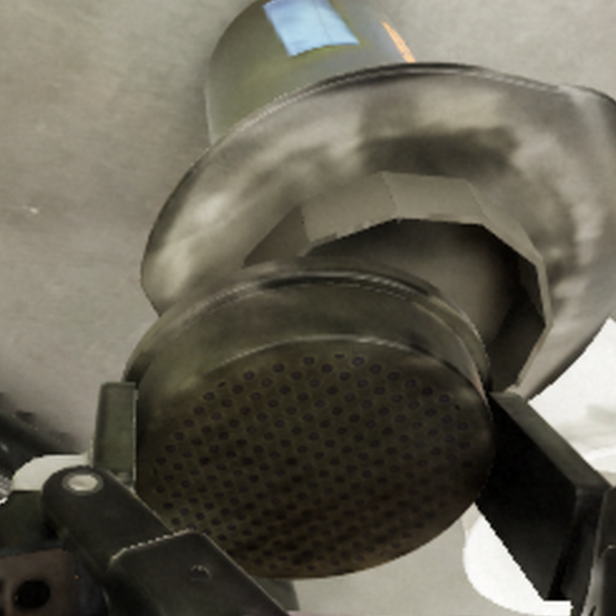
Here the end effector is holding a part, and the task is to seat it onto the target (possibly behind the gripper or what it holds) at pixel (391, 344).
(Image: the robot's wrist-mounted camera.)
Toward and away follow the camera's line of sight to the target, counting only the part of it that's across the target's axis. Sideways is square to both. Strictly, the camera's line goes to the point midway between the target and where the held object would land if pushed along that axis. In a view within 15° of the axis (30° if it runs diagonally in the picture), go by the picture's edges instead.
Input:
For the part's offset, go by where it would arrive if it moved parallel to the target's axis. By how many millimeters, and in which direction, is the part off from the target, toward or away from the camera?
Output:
1.7 mm away from the camera
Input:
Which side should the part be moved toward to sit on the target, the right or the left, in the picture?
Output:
right
